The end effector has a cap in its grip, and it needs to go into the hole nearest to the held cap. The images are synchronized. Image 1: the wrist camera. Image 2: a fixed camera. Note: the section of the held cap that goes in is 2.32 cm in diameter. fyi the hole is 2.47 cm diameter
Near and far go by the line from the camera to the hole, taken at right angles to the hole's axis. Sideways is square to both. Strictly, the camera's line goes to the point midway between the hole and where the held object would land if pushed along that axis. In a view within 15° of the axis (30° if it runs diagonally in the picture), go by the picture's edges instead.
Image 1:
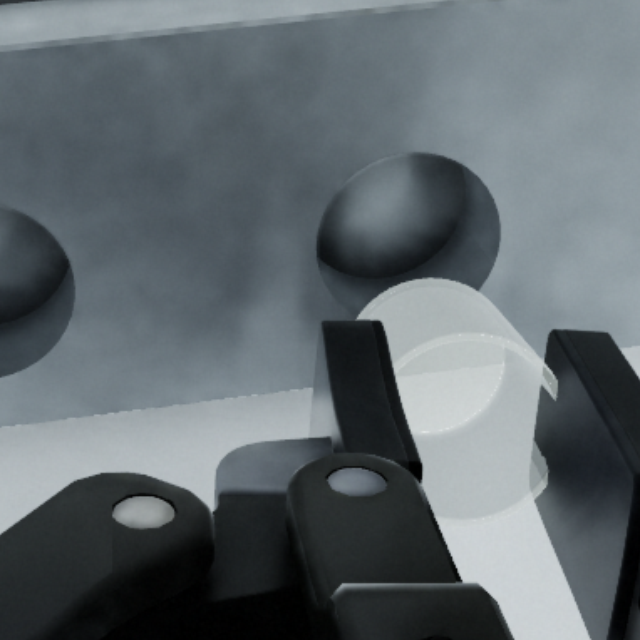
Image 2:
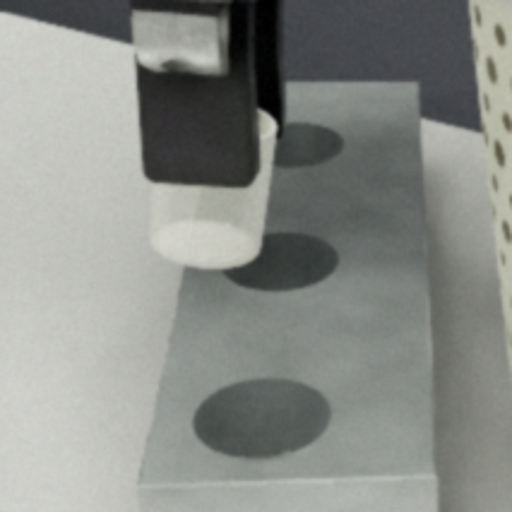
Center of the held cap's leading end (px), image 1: (427,358)
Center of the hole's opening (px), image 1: (409,242)
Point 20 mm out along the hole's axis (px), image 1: (448,302)
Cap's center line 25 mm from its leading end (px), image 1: (460,421)
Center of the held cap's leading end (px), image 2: (205,246)
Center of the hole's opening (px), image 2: (280,261)
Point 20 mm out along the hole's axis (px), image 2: (274,178)
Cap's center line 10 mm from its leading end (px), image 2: (209,203)
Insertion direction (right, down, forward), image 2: [-0.06, 0.84, 0.54]
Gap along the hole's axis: 0.44 cm
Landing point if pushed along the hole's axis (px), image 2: (207,264)
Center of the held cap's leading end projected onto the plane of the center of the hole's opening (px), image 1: (419,344)

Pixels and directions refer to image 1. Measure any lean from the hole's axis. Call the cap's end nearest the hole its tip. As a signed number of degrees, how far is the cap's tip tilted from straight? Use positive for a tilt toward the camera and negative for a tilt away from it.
-10.4°

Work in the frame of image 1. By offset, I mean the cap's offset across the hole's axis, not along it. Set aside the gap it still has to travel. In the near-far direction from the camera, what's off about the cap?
It's too far from the camera.

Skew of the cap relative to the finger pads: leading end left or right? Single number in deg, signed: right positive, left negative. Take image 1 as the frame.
0.1
